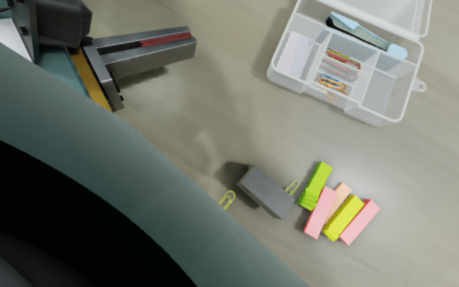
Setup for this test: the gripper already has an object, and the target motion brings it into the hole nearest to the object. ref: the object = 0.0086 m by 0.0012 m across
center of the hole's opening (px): x=246, y=190
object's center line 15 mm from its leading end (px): x=222, y=205
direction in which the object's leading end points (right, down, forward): [0.65, -0.72, 0.23]
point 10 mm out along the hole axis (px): x=239, y=198
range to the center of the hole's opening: 16.9 cm
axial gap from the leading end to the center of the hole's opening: 8.4 mm
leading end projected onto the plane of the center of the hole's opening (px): x=239, y=184
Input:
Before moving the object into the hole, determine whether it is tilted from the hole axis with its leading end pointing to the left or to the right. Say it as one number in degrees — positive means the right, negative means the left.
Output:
0.7
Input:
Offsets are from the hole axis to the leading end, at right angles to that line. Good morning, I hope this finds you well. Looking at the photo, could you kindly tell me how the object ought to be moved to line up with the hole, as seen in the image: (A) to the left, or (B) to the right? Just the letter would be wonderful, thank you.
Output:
B
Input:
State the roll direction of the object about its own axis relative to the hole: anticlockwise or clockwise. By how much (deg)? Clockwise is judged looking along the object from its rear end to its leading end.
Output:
Unclear from this view: probably between 19.0° clockwise and 27.0° anticlockwise. I'd look again from closer, or from another side.
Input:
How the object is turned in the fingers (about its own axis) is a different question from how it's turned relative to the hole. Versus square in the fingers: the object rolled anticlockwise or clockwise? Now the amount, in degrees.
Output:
Can't tell exactly from this view: probably between 34.0° clockwise and 13.0° anticlockwise. A closer look or another angle would help.
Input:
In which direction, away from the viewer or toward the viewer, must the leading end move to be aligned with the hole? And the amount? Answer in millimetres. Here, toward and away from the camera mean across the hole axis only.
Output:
Can't tell exactly from this view: probably between 6.0 mm toward and 12.0 mm away. I'd look again from closer, or from another side.
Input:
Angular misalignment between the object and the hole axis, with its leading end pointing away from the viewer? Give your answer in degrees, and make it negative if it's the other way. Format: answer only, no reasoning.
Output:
-6.1
